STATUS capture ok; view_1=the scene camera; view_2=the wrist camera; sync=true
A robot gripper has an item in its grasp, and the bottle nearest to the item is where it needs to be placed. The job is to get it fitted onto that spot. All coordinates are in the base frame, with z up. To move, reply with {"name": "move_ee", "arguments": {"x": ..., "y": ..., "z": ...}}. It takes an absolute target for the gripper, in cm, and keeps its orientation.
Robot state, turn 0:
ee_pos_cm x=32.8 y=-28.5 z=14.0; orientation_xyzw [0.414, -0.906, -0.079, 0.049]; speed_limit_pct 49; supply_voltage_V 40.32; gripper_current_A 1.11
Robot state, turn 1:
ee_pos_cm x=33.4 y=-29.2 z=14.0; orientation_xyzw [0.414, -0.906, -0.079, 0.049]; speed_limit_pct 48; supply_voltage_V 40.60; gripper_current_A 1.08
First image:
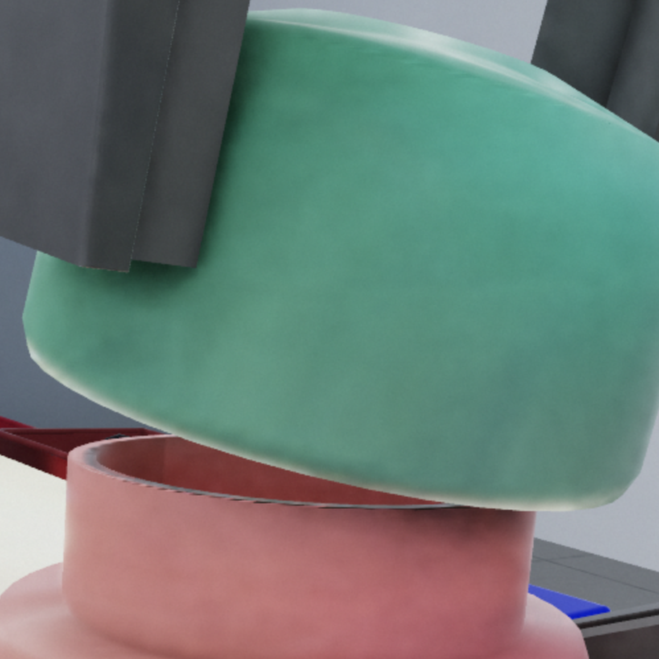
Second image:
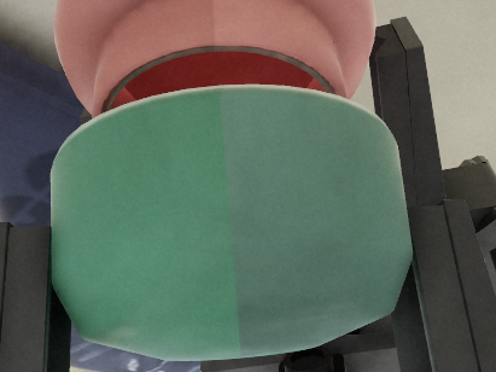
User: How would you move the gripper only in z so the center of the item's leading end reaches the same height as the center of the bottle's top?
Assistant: {"name": "move_ee", "arguments": {"x": 33.4, "y": -29.2, "z": 13.2}}
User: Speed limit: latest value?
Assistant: 48%
